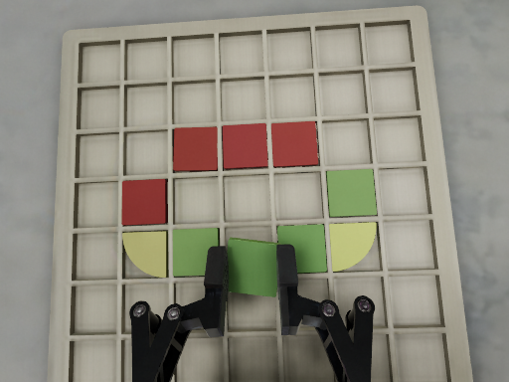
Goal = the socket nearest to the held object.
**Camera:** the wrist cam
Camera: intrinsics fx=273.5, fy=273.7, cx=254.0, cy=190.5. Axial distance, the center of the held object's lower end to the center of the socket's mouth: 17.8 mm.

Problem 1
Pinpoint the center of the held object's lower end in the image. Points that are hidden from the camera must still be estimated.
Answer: (252, 265)
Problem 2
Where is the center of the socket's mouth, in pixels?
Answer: (248, 250)
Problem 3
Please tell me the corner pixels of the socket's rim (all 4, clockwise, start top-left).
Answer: (224, 227), (271, 225), (274, 274), (225, 276)
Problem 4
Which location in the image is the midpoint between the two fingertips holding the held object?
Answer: (251, 259)
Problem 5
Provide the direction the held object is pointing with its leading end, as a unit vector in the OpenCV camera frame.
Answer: [0.03, -0.09, 1.00]
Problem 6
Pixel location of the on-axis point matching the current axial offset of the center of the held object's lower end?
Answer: (246, 254)
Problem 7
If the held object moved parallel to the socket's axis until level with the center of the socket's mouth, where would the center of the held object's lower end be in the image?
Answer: (254, 260)
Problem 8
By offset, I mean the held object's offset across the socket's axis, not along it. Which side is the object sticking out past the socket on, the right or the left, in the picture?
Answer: right
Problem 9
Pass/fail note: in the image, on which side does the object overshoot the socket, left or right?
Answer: Right
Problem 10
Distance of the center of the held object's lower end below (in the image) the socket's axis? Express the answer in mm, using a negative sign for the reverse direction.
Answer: +5
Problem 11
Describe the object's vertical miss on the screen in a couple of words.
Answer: Too far down
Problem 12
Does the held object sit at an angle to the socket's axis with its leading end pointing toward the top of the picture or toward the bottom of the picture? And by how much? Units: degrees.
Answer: Unclear from this view: somewhere between 26.0° up and 8.0° down. A closer look or another angle would help.
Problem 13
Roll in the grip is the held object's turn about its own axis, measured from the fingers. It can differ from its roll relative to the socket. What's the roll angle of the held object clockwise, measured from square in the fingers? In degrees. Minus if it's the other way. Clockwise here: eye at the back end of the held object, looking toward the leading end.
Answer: +8.6
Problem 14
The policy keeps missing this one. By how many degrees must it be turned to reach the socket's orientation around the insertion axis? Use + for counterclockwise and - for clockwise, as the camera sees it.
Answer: 9.2°
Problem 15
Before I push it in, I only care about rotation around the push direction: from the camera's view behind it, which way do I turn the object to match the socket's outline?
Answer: Counterclockwise
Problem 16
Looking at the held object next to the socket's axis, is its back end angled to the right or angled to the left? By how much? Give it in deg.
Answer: Can't tell exactly from this view: somewhere between 28.0° left and 7.0° right. A closer look or another angle would help.
